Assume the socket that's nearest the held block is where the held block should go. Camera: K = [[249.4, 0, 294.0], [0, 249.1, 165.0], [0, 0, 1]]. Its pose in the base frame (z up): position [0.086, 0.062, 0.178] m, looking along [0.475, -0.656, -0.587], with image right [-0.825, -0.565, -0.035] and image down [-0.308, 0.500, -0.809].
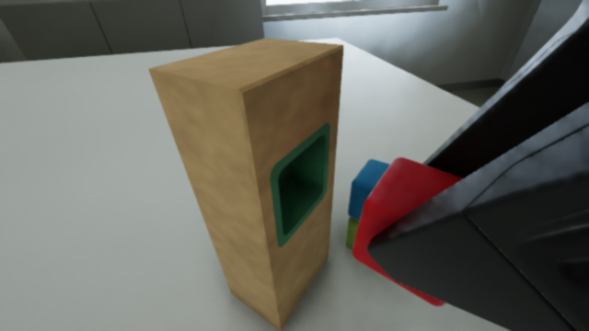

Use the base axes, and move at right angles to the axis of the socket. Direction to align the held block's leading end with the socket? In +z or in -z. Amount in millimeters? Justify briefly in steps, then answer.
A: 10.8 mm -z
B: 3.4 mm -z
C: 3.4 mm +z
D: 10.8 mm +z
Move down in the image ≈ 2.0 mm, along [0.00, 0.70, -0.71]
Move away from the camera ≈ 2.8 mm, along [0.00, -0.71, -0.70]
z: 2.0 × -0.71 + 2.8 × -0.7 = -3.4 mm
So: B

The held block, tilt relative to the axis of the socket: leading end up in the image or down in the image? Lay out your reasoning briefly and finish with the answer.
Leading end at (372, 205)
10 mm back along its center line: (405, 221)
If it were straight, that would be at (406, 218)
The difference has a component of 2.3 px down in the image
At about 3.5 px/mm, that's 2.3 / 3.5 = 0.7 mm
Its tail end leans asin(0.7 / 10) = 4° that way, so its leading end points up in the image
So: up

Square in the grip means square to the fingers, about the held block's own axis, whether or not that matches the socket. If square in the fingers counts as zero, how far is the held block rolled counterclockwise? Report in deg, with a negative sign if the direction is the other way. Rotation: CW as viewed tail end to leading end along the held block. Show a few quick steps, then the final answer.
Across its leading end, its midline runs from (354, 232) to (386, 182)
Square in the fingers, that would run from (354, 231) to (386, 184)
So it's rolled about 2° counterclockwise
So: +2

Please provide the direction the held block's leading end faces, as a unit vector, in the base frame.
[1.00, -0.03, 0.06]

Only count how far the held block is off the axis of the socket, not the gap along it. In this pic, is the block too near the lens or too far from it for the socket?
Too near

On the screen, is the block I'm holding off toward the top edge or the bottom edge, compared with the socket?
top

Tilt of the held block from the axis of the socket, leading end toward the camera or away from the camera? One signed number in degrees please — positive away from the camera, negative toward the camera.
-1

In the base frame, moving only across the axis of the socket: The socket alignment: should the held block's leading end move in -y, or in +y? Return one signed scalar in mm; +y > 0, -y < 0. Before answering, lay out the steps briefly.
Move down in the image ≈ 2.0 mm, along [0.00, 0.70, -0.71]
Move away from the camera ≈ 2.8 mm, along [0.00, -0.71, -0.70]
y: 2.0 × 0.7 + 2.8 × -0.71 = -0.6 mm
So: -0.6

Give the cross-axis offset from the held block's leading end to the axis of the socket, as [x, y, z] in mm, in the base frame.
[0.0, -0.6, -3.4]

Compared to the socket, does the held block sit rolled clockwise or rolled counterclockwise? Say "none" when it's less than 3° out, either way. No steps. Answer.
none
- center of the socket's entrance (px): (304, 184)
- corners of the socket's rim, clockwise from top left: (277, 173), (325, 131), (323, 192), (283, 238)
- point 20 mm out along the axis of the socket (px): (357, 206)

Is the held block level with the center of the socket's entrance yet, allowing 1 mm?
no
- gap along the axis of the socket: 24.6 mm
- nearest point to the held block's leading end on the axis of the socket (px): (371, 211)
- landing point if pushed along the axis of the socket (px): (303, 178)
